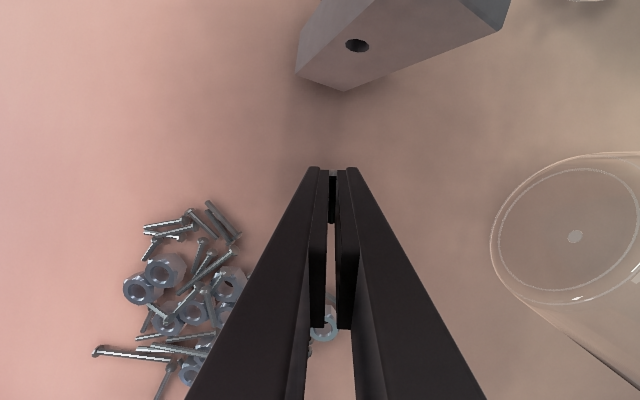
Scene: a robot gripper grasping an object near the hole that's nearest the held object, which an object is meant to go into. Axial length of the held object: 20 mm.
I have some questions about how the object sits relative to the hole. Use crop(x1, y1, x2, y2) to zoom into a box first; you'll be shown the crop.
crop(200, 30, 450, 280)
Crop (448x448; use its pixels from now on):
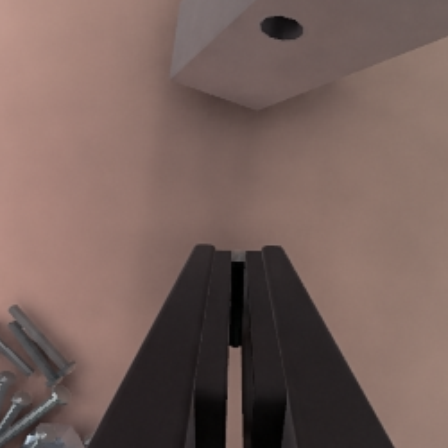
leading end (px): (238, 250)
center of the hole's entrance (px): (281, 28)
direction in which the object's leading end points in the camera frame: [0.01, -0.92, -0.39]
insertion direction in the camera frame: [0.18, -0.96, -0.22]
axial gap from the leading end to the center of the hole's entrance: 35 mm
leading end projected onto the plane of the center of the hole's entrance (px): (279, 41)

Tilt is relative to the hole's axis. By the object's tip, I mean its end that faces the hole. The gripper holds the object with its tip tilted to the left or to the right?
The tip is tilted to the left.

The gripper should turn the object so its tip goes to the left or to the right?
So the tip goes to the right.

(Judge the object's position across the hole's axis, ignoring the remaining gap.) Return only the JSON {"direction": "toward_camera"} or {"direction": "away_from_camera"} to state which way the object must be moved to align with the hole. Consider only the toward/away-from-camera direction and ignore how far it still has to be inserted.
{"direction": "toward_camera"}

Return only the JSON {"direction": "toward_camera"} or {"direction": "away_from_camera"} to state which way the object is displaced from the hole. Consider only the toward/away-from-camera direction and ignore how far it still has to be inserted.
{"direction": "away_from_camera"}

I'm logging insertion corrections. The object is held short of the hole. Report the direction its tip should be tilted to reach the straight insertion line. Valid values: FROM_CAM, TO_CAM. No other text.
FROM_CAM
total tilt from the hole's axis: 14 deg
